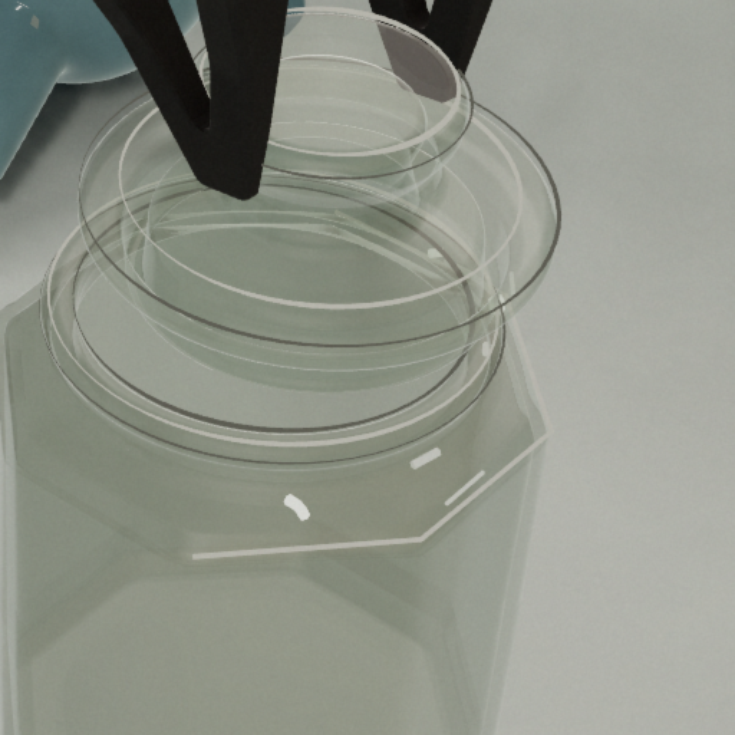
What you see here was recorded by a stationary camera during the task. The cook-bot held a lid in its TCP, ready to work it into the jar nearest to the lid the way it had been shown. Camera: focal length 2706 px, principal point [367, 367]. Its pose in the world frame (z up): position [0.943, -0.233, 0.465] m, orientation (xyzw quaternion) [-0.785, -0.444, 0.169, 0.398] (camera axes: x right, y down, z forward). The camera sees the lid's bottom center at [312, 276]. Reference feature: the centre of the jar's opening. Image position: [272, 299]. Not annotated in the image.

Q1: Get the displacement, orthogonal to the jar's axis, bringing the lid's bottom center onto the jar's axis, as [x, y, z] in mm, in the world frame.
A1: [-1.9, -8.2, 0.0]
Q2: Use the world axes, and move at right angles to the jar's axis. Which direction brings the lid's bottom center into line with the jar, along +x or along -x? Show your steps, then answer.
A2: Move right ≈ -7.8 mm, along [0.58, 0.82, 0.00]
Move farther from the camera ≈ -3.2 mm, along [-0.82, 0.58, 0.00]
x: -7.8 × 0.58 + -3.2 × -0.82 = -1.9 mm
Final answer: -x
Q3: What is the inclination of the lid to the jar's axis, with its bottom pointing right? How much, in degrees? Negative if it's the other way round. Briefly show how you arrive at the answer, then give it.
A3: Bottom at [312, 276]
30 mm back along its center line: [323, 157]
If it were straight, that would be at [324, 155]
The difference has a component of 0.0 px left
At about 5.05 px/mm, that's 0.0 / 5.05 = 0.0 mm
Its top leans asin(0.0 / 30) = 0° that way
Final answer: 0
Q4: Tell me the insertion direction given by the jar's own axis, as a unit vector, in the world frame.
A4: [0.00, 0.00, -1.00]
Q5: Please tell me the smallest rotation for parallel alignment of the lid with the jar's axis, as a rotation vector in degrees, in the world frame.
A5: [-1, -1, 0]
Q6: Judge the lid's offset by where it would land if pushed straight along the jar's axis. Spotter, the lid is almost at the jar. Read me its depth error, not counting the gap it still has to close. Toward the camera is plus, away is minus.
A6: -3.2 mm
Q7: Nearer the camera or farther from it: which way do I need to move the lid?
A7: Nearer the camera.
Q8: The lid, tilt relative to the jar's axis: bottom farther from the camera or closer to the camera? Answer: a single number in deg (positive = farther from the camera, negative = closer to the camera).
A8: 1
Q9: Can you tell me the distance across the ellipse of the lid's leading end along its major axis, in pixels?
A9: 373 px
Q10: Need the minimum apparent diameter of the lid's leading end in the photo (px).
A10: 230 px
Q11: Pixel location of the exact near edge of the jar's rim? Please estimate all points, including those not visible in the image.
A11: [259, 429]
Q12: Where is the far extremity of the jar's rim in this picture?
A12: [283, 184]
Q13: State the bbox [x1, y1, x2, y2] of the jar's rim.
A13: [74, 184, 471, 428]
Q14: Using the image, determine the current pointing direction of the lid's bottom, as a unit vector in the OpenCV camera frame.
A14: [-0.09, 0.76, 0.64]
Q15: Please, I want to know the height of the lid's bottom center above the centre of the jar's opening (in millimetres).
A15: 4.6 mm
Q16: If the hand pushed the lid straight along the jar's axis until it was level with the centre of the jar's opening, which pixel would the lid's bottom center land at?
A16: [310, 293]
